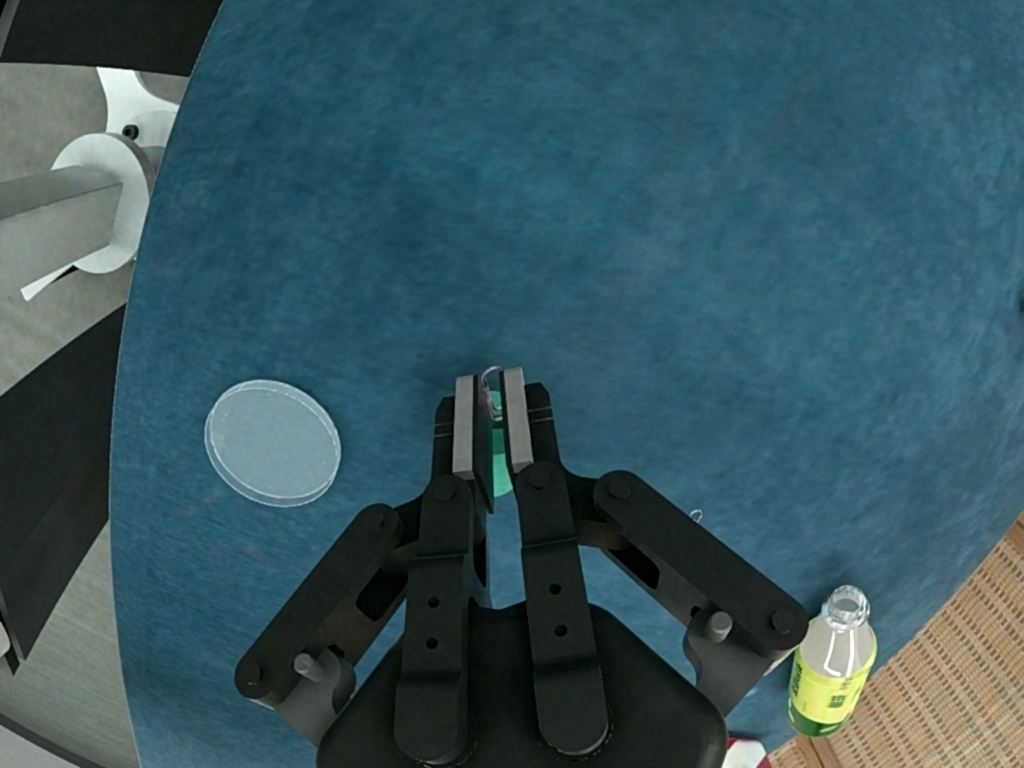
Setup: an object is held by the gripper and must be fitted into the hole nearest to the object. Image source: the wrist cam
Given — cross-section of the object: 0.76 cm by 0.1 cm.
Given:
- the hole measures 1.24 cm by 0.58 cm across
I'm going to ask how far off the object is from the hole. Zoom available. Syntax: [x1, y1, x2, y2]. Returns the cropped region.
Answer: [440, 350, 550, 460]
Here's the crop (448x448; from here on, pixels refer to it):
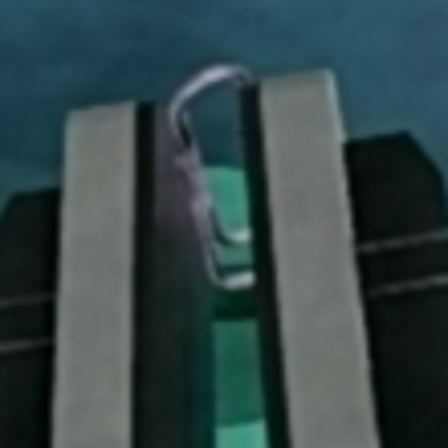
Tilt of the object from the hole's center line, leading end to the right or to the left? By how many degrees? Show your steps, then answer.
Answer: Leading end at (261, 277)
20 mm back along its center line: (218, 145)
If it were straight, that would be at (279, 128)
The difference has a component of 58.7 px to the left
At about 13.28 px/mm, that's 58.7 / 13.28 = 4.4 mm
Its tail end leans asin(4.4 / 20) = 13° that way, so its leading end points to the right
So: right, 13°
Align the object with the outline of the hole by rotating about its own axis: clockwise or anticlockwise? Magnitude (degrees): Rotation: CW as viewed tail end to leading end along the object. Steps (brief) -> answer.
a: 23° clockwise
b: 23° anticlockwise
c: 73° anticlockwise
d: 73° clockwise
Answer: Across its leading end, its midline runs from (229, 294) to (292, 260)
Matched to the hole, that would run from (225, 282) to (296, 272)
So it's rolled about 23° anticlockwise
So: a
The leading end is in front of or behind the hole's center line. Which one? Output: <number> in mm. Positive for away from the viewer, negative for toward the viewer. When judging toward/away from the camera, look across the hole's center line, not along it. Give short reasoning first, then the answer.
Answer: Leading end at (261, 277), hole at (210, 292)
Gap along the axis ≈ 6.4 mm
Pushed straight in, it lands at (256, 318)
Its miss has a component of 21.4 px toward the viewer
Scale that way ≈ 9.73 px/mm
Offset = 21.4 / 9.73 = 2.2 mm
So: -2.2
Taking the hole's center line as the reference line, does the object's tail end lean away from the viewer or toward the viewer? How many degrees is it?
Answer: toward, 5°
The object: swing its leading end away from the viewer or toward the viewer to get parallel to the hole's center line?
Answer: toward
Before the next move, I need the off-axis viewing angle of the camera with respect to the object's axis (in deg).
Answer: 31°
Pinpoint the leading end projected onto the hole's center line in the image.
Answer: (214, 250)
